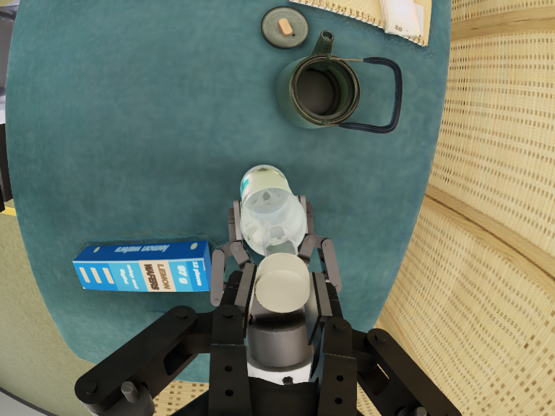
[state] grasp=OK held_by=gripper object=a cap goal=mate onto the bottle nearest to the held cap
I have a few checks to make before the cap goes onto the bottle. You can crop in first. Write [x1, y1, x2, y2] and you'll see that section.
[220, 200, 320, 300]
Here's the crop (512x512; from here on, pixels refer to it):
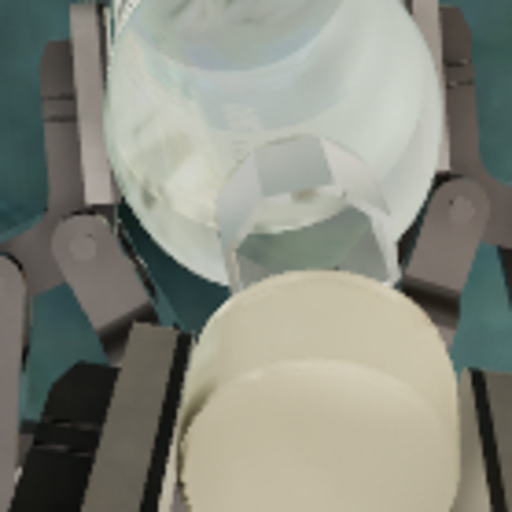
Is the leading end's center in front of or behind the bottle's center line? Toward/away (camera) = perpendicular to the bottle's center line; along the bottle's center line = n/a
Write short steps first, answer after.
Leading end at [320, 378], bottle at [312, 265]
Gap along the axis ≈ 32.1 mm
Pushed straight on, it lands at [286, 241]
Its miss has a component of 29.6 px toward the viewer
Scale that way ≈ 6.2 px/mm
Offset = 29.6 / 6.2 = 4.8 mm
Answer: in front
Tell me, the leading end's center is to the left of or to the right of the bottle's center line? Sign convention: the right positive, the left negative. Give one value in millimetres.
-2.7
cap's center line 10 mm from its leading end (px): [318, 430]
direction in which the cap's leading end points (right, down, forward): [0.04, -0.35, 0.94]
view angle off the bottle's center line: 32°
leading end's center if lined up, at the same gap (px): [350, 403]
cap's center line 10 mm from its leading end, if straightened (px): [333, 431]
